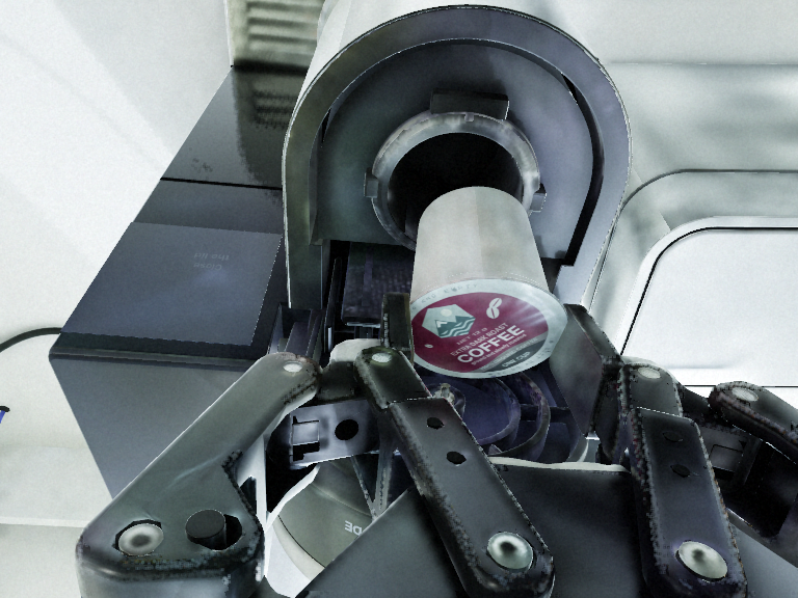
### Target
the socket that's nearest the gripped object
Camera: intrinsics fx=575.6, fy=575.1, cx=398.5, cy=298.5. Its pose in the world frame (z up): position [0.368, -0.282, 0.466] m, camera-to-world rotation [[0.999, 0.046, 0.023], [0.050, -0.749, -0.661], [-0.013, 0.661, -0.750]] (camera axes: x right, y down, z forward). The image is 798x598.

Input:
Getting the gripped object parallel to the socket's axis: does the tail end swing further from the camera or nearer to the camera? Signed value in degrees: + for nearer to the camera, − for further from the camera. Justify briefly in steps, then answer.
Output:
If it were straight, the gripped object would be seen about 35° from end-on
It's seen about 44° from end-on
Its tail end leans 44 - 35 = 9° further from the camera, so its leading end points nearer to the camera
Answer: 9
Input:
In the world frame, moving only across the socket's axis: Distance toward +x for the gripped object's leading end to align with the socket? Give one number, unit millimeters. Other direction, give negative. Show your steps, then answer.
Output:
Move to the right ≈ -4.6 mm, along [0.97, 0.23, 0.00]
Move further from the camera ≈ -9.6 mm, along [0.23, -0.97, 0.00]
x: -4.6 × 0.97 + -9.6 × 0.23 = -6.7 mm
Answer: -6.7
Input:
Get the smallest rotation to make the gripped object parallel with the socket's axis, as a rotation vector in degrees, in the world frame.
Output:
[-10, 0, 0]
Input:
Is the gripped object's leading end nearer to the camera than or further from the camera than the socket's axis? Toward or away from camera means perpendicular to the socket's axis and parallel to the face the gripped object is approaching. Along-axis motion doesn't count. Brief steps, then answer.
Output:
Leading end at (472, 227), socket at (455, 196)
Gap along the axis ≈ 5.9 mm
Pushed straight in, it lands at (471, 218)
Its miss has a component of 23.6 px further from the camera
Scale that way ≈ 2.47 px/mm
Offset = 23.6 / 2.47 = 9.6 mm
Answer: Further
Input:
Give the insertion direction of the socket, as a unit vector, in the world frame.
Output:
[0.00, 0.00, -1.00]
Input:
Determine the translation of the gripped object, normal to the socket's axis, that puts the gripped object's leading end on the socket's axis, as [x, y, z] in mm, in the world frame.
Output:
[-6.7, 8.2, 0.0]
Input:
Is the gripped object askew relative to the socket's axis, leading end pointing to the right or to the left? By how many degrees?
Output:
Right, 2 degrees
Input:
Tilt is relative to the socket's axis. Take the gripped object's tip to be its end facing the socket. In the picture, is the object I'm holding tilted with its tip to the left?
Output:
No
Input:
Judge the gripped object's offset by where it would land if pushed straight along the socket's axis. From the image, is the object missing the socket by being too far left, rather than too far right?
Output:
No
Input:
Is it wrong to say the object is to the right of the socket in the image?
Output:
No
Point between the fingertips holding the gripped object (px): (478, 323)
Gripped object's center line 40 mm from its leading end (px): (480, 321)
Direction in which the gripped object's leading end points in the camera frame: [0.03, -0.78, 0.63]
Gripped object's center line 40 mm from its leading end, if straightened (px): (484, 306)
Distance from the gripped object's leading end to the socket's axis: 10.6 mm
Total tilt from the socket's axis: 10 degrees
